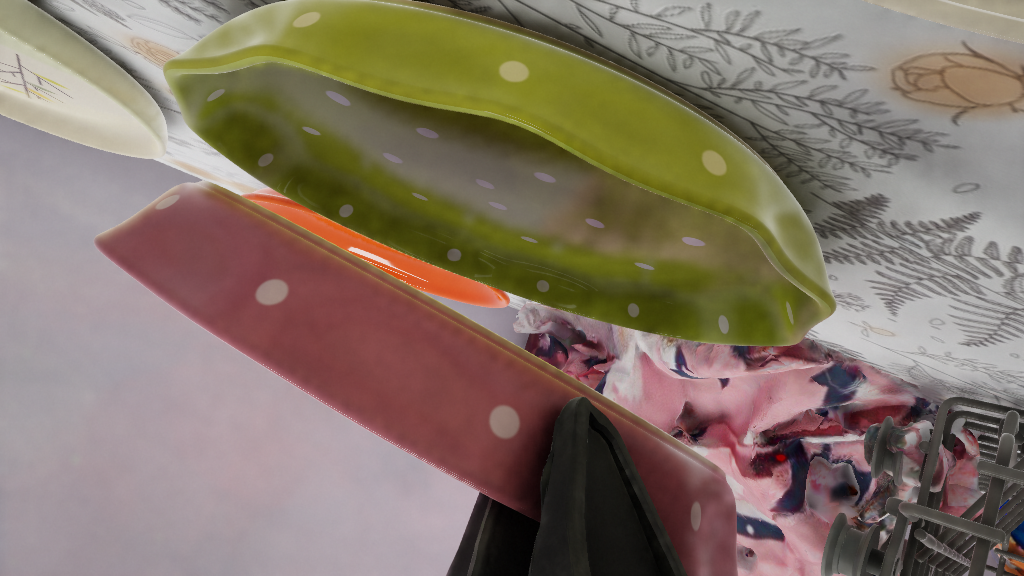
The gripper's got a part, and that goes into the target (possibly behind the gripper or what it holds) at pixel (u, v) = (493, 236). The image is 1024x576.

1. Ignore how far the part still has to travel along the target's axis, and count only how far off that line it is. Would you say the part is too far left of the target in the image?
No
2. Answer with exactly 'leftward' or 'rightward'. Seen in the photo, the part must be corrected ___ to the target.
leftward
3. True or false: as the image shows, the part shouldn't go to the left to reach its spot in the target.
False
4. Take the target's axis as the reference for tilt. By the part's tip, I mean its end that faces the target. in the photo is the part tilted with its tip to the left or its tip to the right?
right
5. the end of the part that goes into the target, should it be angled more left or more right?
left
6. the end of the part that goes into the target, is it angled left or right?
right
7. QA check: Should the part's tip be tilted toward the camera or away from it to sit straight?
The tip should be tilted 3.4° away from the camera.
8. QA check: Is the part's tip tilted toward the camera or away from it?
The tip is tilted 3.4° toward the camera.
